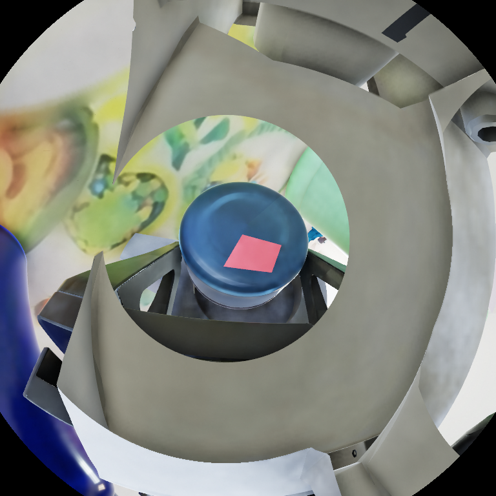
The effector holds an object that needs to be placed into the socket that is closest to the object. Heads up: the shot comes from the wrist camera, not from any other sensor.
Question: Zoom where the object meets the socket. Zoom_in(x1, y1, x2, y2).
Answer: zoom_in(120, 160, 330, 370)
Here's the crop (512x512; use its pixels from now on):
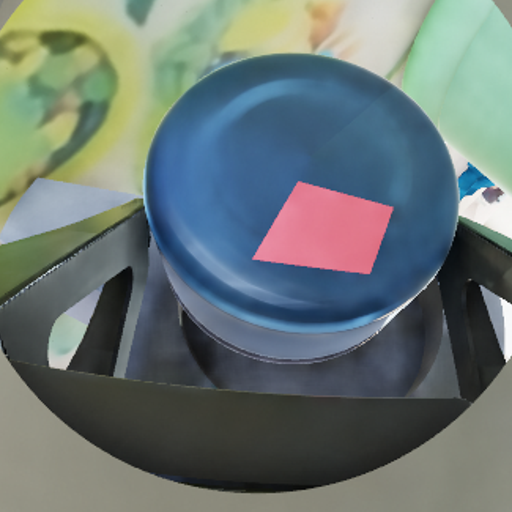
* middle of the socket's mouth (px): [315, 294]
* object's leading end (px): [289, 239]
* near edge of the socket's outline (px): [281, 424]
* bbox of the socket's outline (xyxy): [178, 189, 442, 429]
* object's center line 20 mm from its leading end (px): [298, 204]
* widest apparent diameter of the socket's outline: 269 px
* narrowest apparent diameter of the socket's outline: 236 px
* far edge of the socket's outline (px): [341, 194]
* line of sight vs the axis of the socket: 29.2°
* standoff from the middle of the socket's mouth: 6 mm
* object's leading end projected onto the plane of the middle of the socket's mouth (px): [287, 250]
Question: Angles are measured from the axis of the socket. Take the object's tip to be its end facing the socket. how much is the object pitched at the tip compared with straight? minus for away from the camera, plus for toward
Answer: -8.4°
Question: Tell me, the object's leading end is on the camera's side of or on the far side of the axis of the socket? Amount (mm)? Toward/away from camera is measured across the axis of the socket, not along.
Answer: 12 mm to the far side
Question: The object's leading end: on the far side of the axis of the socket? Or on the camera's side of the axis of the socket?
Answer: far side
